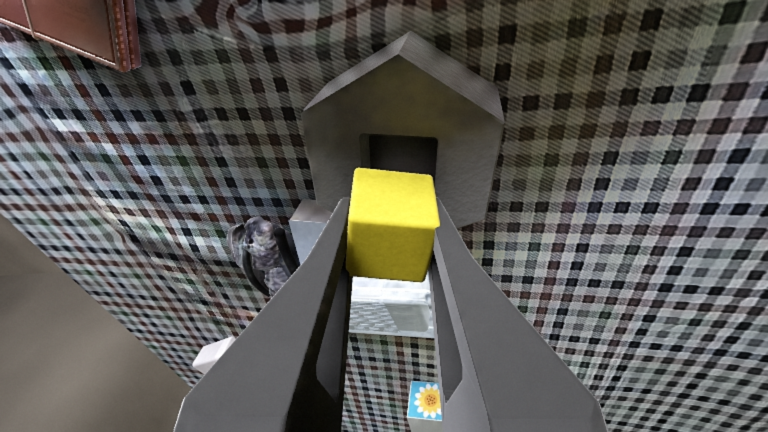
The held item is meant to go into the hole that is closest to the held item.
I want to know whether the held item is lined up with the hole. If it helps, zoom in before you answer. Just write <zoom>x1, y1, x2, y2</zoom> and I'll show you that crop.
<zoom>320, 110, 520, 310</zoom>
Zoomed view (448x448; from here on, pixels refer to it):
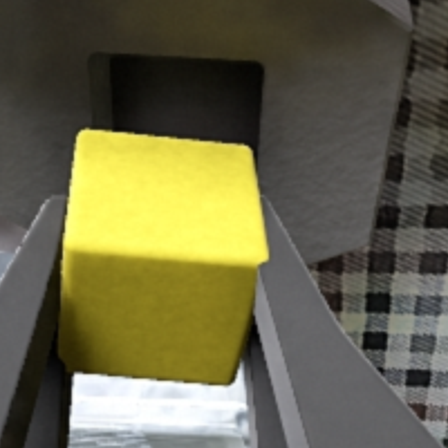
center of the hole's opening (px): (174, 133)
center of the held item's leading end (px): (156, 201)
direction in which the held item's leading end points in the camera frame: [0.02, -0.66, 0.75]
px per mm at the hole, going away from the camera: 4.7
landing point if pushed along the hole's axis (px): (172, 143)
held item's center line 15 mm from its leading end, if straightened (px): (139, 259)

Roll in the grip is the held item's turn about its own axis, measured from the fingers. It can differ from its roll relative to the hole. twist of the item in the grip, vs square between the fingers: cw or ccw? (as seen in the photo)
cw

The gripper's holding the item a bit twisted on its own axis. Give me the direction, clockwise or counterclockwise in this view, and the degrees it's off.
Clockwise, 8°

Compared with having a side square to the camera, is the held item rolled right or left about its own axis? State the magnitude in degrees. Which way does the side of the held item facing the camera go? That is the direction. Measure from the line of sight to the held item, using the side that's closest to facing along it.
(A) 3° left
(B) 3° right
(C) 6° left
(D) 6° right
D

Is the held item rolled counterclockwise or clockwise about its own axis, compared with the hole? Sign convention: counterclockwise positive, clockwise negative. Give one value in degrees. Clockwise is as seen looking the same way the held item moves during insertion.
-8

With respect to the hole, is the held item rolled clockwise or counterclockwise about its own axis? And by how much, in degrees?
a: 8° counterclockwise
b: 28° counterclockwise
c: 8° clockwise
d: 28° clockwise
c

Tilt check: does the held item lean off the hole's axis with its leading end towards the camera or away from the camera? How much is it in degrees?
1° towards

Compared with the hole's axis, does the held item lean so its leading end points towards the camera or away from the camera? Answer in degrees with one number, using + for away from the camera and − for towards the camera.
-1

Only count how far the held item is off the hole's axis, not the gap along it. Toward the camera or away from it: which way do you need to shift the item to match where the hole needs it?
Toward

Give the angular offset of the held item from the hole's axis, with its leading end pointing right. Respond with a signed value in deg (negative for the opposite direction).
-9
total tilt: 9°
